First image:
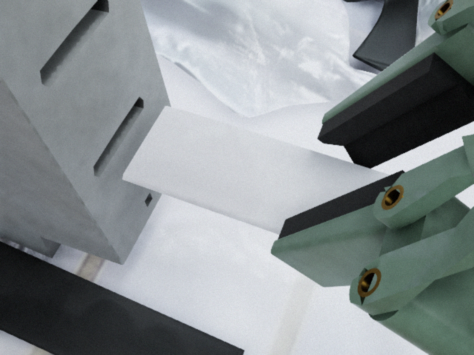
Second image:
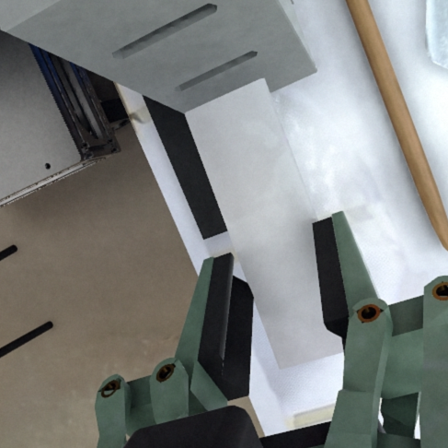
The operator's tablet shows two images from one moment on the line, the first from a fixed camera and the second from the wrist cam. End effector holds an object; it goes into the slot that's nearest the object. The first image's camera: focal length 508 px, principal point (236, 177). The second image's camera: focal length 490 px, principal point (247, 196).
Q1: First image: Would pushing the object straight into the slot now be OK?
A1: No. Tilt the object's back end 3 deg up in the image and 4 deg closer to the camera, pivoting on its leading end. Then guide it straight in.
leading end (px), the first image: (145, 140)
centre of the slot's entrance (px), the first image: (119, 135)
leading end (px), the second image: (223, 96)
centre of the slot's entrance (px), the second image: (214, 71)
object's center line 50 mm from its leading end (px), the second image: (267, 213)
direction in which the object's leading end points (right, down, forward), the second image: [-0.35, -0.94, 0.04]
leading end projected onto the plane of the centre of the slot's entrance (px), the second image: (214, 71)
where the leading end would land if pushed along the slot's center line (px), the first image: (119, 133)

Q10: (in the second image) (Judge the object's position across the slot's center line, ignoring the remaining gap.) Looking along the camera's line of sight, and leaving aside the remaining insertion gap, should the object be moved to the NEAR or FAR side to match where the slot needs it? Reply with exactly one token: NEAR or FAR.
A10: FAR

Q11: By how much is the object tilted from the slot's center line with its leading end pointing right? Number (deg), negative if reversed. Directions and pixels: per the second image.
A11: -1

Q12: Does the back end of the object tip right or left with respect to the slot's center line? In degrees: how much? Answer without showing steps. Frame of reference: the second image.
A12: right, 1 deg
